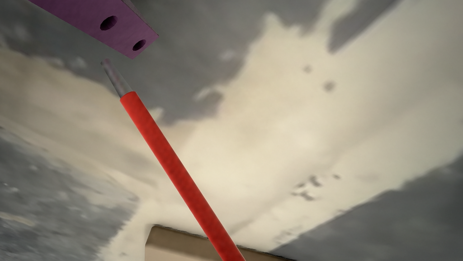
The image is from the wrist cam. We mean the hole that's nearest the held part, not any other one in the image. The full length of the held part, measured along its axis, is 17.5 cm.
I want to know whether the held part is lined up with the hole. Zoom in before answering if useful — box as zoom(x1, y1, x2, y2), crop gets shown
zoom(10, 0, 180, 170)
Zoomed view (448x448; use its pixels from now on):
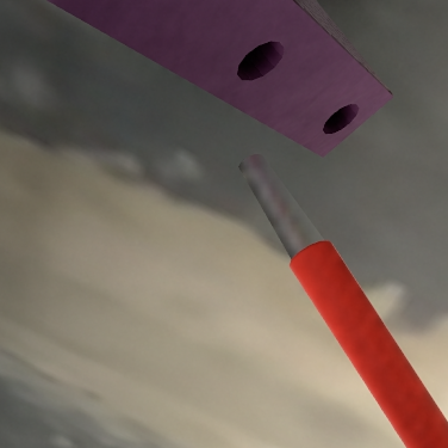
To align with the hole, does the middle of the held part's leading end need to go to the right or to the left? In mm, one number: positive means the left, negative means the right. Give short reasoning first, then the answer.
Leading end at [250, 161], hole at [261, 61]
Gap along the axis ≈ 12.1 mm
Pushed straight in, it lands at [191, 88]
Its miss has a component of 71.1 px to the left
Scale that way ≈ 7.8 px/mm
Offset = 71.1 / 7.8 = 9.1 mm
Answer: -9.1
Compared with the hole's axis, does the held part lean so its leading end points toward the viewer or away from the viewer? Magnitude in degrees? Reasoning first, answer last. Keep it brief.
If it were straight, the held part would be seen about 66° from end-on
It's seen about 65° from end-on
Its tail end leans 66 - 65 = 1° toward the viewer, so its leading end points away from the viewer
Answer: away, 1°
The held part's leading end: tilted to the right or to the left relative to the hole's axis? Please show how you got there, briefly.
Leading end at [250, 161]
30 mm back along its center line: [378, 359]
If it were straight, that would be at [399, 346]
The difference has a component of 24.4 px to the left
At about 8.22 px/mm, that's 24.4 / 8.22 = 3.0 mm
Its tail end leans asin(3.0 / 30) = 6° that way, so its leading end points to the right
Answer: right
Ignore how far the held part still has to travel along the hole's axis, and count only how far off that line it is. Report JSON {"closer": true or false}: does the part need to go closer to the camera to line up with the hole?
{"closer": false}
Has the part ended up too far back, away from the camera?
No
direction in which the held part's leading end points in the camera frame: [-0.56, -0.83, 0.09]
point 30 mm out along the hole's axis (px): [402, 234]
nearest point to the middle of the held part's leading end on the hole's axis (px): [317, 130]
